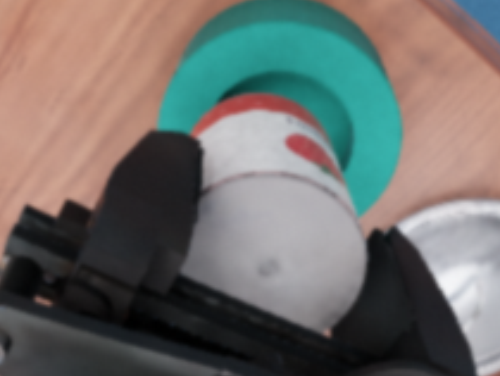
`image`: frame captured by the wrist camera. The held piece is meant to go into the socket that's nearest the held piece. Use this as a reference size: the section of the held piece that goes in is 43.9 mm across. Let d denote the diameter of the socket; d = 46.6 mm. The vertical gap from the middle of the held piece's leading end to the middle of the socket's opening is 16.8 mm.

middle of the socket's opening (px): (279, 141)
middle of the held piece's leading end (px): (257, 163)
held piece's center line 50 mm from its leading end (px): (264, 246)
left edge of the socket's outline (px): (205, 137)
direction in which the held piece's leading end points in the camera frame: [-0.07, -0.40, 0.91]
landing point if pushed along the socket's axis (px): (259, 139)
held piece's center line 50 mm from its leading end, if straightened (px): (249, 260)
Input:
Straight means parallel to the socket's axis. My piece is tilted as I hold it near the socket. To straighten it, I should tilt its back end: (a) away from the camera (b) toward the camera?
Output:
a
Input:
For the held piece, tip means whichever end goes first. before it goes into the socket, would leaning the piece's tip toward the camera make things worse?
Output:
no
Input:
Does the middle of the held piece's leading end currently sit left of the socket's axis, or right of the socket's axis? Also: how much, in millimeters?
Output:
left, 6.2 mm
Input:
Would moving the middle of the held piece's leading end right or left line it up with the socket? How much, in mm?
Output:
right, 6.2 mm
